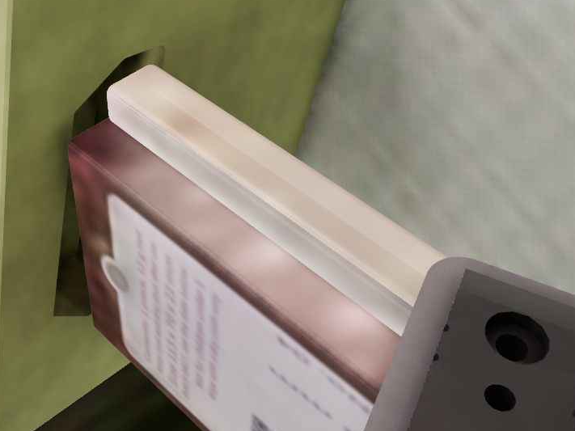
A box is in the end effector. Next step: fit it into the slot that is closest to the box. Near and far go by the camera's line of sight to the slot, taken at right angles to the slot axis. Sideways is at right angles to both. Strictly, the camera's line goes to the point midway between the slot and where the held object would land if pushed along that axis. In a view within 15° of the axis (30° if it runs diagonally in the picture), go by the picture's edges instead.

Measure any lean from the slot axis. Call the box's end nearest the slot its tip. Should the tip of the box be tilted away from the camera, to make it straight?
No
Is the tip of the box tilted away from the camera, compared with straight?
Yes
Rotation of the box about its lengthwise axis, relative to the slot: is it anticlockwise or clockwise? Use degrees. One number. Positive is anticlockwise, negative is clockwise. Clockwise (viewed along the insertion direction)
+10.9
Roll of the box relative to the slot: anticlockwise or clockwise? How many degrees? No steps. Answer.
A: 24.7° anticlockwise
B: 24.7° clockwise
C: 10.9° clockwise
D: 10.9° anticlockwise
D
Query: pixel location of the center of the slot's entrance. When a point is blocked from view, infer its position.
[104, 203]
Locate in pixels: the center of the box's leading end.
[120, 217]
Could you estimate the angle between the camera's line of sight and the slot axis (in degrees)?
59.4
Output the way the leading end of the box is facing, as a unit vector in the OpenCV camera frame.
[-0.69, -0.50, 0.53]
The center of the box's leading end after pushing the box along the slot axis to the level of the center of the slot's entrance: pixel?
[103, 203]
